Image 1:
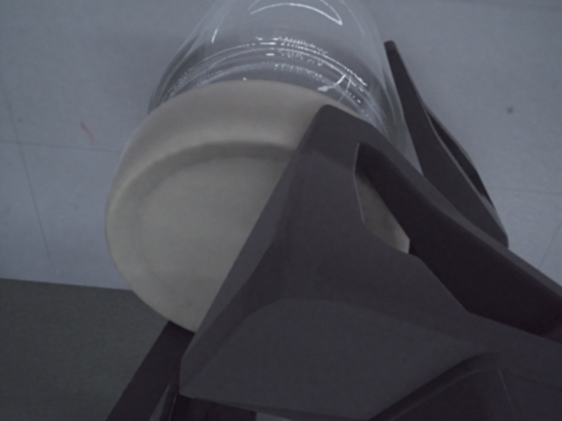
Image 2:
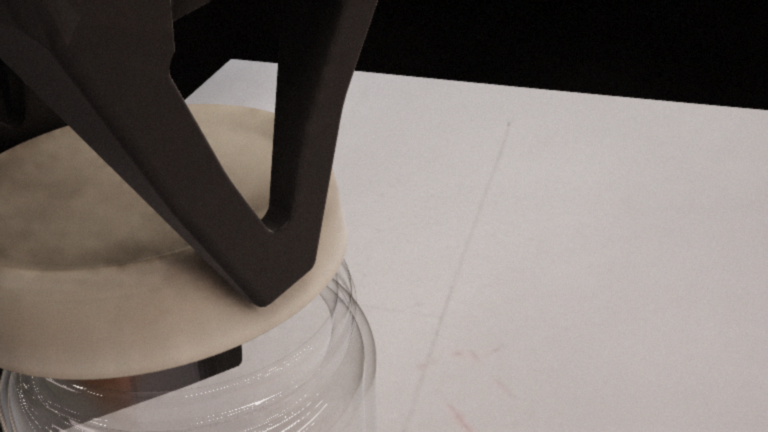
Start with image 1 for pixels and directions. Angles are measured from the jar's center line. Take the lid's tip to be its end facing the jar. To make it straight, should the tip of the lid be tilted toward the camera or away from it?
The tip should be tilted 5° away from the camera.
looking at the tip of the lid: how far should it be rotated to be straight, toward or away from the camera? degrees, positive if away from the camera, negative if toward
+5°
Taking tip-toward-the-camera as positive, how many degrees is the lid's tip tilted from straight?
5 degrees
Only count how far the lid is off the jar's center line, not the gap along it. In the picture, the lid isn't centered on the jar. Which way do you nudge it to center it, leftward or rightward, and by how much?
Rightward, 0.8 mm
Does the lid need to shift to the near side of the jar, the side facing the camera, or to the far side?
near
